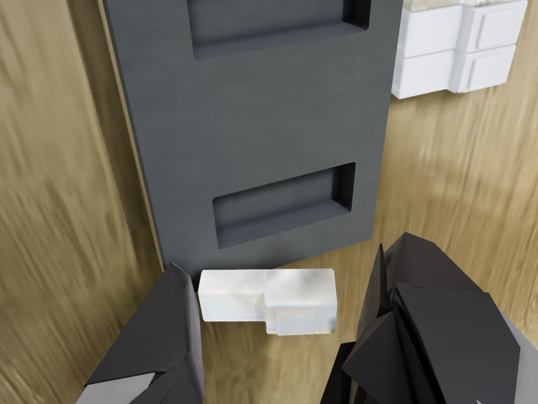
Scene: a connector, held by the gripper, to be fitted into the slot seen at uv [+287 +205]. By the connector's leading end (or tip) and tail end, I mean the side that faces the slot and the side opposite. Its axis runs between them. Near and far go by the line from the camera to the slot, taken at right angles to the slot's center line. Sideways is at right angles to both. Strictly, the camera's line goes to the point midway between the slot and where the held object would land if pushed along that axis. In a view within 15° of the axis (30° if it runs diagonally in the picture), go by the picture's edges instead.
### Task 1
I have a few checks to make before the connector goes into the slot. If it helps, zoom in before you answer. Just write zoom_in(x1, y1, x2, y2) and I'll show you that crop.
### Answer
zoom_in(70, 70, 400, 400)
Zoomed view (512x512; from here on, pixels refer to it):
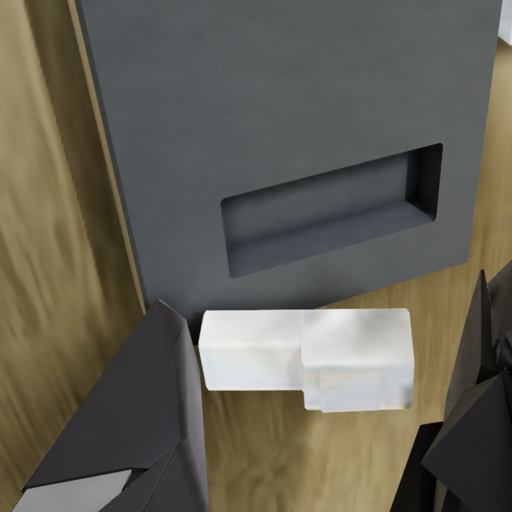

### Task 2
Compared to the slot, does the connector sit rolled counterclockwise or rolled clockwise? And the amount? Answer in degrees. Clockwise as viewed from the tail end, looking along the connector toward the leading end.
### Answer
1° counterclockwise

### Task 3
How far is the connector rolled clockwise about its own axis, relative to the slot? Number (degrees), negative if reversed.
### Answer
-1

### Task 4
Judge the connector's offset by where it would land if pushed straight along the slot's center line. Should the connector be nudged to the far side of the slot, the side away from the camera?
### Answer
No

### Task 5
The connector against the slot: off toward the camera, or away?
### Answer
away

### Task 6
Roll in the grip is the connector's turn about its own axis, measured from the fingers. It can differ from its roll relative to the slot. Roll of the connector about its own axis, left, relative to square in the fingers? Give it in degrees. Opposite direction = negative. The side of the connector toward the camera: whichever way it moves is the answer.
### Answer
1

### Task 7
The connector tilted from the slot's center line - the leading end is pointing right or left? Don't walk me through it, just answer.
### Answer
right

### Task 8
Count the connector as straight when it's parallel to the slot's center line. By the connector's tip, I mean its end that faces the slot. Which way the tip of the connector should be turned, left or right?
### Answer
It should be turned to the left.
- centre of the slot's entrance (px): (336, 210)
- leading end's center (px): (307, 331)
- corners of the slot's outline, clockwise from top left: (219, 199), (443, 141), (436, 220), (230, 279)
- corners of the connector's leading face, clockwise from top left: (203, 308), (409, 306), (406, 354), (212, 355)
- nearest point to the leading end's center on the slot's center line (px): (361, 247)
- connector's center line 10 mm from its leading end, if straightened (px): (337, 389)
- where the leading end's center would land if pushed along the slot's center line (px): (286, 292)
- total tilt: 23°
